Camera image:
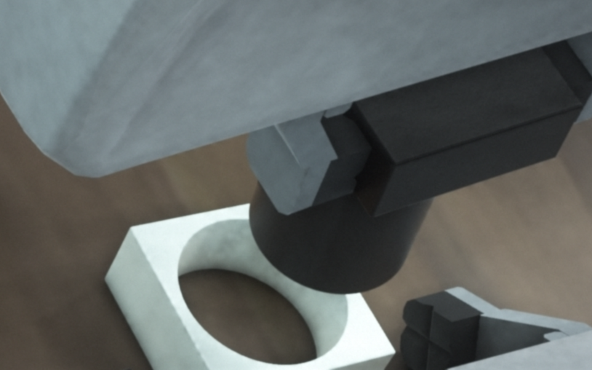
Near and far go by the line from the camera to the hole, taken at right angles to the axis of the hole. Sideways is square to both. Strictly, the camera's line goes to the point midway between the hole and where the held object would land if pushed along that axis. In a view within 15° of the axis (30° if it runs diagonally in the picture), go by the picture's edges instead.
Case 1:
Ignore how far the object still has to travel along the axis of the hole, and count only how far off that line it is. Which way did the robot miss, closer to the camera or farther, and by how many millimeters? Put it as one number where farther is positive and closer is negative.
-2.9 mm
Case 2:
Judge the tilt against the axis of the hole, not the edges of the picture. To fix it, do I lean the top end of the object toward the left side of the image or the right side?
Right side
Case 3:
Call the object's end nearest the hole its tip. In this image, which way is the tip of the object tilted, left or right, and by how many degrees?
Right, 5 degrees
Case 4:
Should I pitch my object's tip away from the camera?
No.
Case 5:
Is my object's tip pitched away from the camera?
Yes.
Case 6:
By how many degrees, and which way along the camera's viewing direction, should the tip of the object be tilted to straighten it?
7° toward the camera
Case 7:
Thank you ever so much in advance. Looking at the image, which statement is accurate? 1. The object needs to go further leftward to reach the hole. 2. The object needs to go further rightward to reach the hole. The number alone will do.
1
